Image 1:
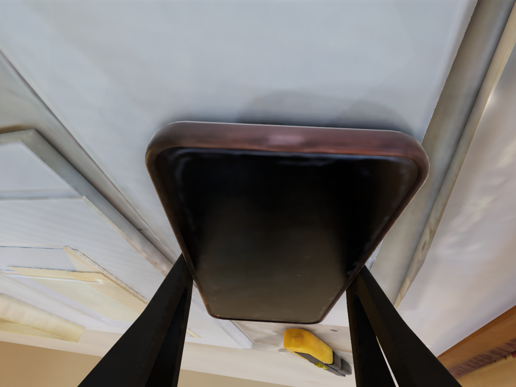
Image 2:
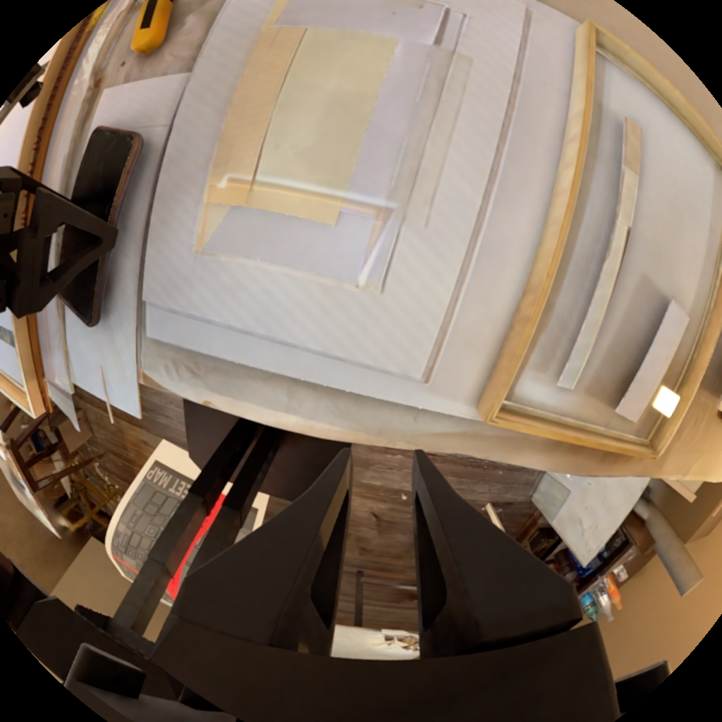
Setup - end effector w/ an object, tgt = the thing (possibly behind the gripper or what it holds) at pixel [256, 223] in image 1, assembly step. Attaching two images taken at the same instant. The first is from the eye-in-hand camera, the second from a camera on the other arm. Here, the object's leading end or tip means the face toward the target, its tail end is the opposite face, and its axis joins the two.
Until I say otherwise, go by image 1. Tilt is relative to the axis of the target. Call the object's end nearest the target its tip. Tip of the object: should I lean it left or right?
Right.
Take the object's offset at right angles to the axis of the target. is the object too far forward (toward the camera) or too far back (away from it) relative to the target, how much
too far back, 19.7 mm
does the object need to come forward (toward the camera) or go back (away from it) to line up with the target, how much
forward, 19.7 mm
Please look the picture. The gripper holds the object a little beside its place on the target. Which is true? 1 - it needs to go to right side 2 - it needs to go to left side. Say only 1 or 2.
2
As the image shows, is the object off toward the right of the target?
Yes
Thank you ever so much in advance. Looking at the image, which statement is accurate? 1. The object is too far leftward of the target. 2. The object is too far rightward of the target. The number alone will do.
2
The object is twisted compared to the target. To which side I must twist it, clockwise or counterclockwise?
Counterclockwise
